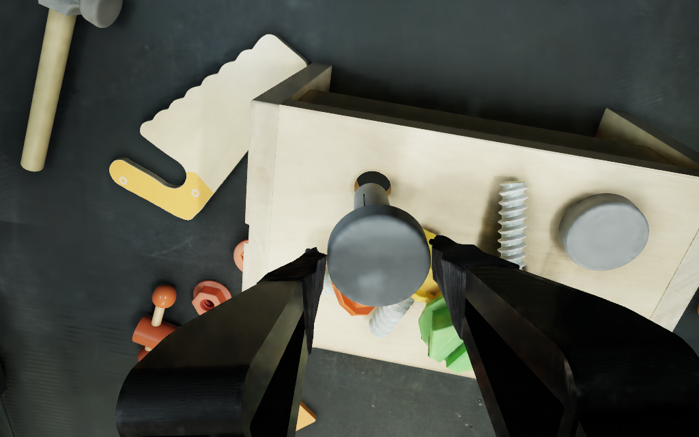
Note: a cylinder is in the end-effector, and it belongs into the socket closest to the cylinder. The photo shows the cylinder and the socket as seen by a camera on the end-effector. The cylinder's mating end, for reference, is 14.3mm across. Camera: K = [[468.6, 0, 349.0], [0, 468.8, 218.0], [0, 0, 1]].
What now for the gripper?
Tilt the cylinder's back end 7 deg left and 3 deg to the far side, pivoting on its leading end. Then guide it straight in.
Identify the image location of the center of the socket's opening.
[372, 188]
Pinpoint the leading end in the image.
[370, 198]
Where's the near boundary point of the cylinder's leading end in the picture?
[373, 182]
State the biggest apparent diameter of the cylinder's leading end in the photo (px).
34
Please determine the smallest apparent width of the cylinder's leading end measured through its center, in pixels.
31
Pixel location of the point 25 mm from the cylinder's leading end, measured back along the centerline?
[373, 224]
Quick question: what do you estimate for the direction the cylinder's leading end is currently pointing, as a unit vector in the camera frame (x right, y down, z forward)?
[-0.01, -0.41, 0.91]
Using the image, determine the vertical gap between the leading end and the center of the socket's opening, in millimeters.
11.3
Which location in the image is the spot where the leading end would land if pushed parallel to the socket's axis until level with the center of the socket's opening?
[372, 188]
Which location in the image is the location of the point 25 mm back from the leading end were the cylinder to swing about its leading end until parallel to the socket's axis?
[365, 225]
